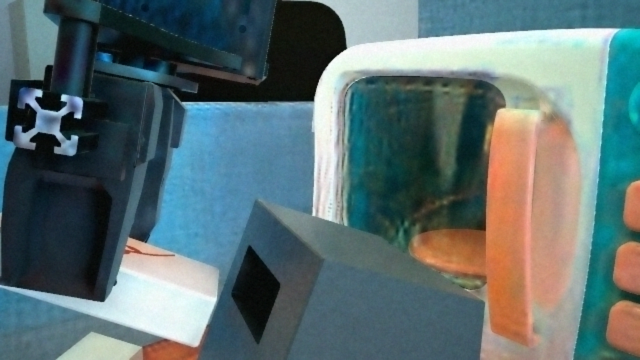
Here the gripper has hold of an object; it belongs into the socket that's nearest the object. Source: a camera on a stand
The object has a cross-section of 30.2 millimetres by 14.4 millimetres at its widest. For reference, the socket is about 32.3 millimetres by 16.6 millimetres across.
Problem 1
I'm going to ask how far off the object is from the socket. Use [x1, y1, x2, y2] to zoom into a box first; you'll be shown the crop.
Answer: [50, 130, 280, 360]
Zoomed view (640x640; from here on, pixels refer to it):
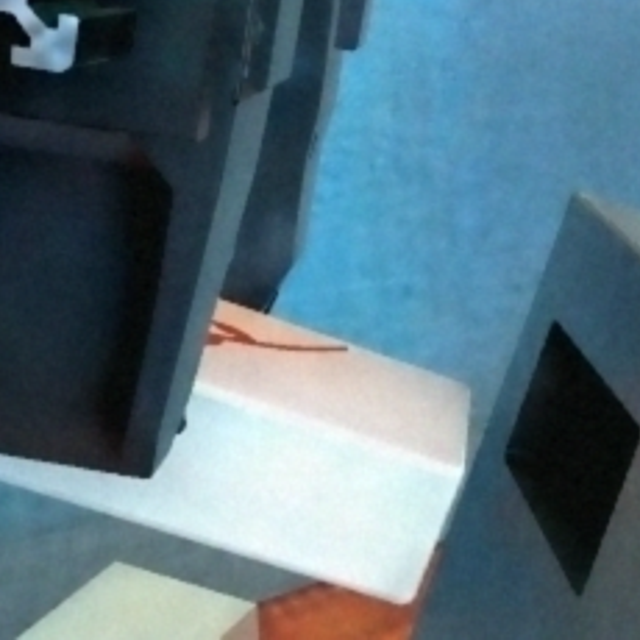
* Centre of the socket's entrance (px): x=565, y=445
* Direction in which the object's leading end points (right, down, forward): [0.91, 0.36, 0.20]

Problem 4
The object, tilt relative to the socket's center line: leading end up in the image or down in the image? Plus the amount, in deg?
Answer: Down, 6°

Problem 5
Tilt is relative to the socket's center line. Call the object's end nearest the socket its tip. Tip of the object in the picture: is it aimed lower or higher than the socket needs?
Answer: lower

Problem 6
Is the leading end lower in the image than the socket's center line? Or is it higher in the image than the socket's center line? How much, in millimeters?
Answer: Lower, 6.5 mm

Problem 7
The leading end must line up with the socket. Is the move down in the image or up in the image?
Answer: Up
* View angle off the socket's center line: 69°

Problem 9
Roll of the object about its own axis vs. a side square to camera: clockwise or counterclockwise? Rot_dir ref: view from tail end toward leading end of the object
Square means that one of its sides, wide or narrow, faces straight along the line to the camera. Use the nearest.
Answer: Clockwise
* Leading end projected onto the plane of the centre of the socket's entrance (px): x=505, y=499

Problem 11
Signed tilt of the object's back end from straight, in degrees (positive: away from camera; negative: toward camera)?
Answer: +12°

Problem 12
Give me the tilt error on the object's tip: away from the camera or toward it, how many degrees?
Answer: Toward the camera, 12°

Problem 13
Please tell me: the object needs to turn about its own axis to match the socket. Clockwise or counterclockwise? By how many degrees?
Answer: Clockwise, 1°
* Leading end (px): x=445, y=486

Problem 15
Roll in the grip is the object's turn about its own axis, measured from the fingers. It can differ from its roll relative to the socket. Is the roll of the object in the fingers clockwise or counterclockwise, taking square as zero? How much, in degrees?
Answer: Counterclockwise, 1°

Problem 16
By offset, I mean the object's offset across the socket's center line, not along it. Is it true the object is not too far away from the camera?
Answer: No
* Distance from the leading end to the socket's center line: 15.1 mm
